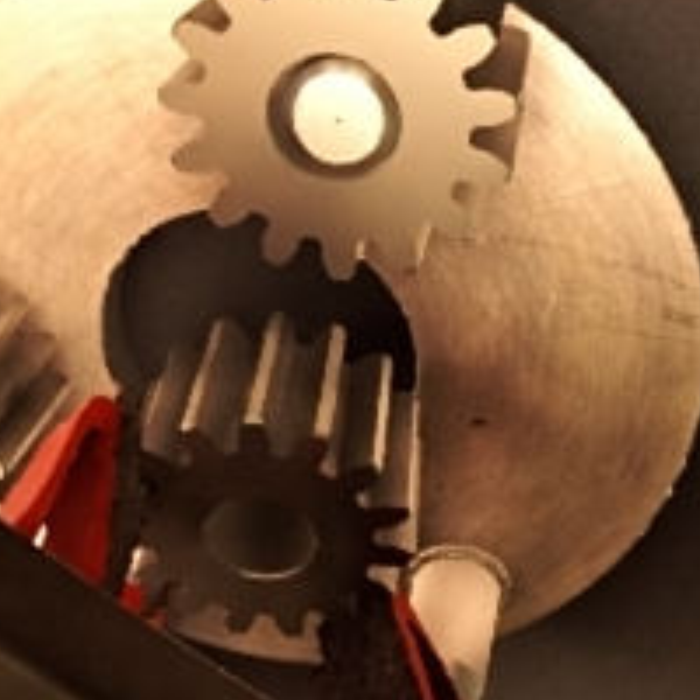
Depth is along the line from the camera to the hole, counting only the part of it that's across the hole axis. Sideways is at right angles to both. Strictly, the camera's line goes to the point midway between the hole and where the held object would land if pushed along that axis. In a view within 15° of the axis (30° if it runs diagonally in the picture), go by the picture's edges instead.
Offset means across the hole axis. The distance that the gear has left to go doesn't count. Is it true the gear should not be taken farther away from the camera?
Yes
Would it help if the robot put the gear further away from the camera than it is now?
No
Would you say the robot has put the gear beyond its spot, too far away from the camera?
Yes
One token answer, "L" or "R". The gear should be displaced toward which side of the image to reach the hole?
L
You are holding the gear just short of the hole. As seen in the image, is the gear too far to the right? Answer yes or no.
Yes
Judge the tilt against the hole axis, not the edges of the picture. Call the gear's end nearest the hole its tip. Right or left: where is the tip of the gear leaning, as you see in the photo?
left
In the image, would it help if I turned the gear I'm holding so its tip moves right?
Yes
